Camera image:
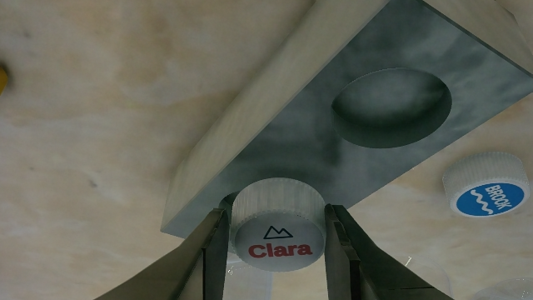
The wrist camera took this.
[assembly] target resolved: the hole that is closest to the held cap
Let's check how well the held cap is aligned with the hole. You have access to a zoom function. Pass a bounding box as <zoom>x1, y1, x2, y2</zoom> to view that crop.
<zoom>210, 80, 430, 300</zoom>
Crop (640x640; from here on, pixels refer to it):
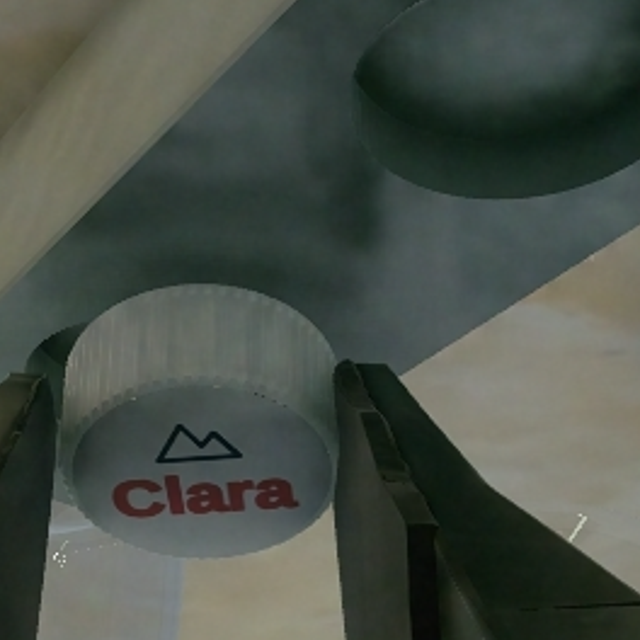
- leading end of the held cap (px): (201, 385)
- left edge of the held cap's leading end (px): (65, 381)
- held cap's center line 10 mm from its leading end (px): (201, 454)
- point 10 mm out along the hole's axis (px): (146, 457)
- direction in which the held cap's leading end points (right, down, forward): [0.02, -0.62, 0.78]
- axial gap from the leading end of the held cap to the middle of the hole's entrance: 7.5 mm
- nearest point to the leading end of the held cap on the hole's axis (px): (147, 438)
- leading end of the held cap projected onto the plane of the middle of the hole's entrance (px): (203, 328)

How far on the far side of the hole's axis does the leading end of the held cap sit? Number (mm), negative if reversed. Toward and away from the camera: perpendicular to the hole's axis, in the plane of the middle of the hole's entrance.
-13.2

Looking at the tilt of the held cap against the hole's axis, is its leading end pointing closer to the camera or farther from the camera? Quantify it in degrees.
13.8 deg farther

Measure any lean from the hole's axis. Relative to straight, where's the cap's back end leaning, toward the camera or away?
It's leaning toward the camera.

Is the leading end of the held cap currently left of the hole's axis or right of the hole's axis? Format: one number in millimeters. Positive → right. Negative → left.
+6.0

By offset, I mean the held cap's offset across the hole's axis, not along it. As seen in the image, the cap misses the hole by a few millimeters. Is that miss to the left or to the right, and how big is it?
To the right, 6.0 mm
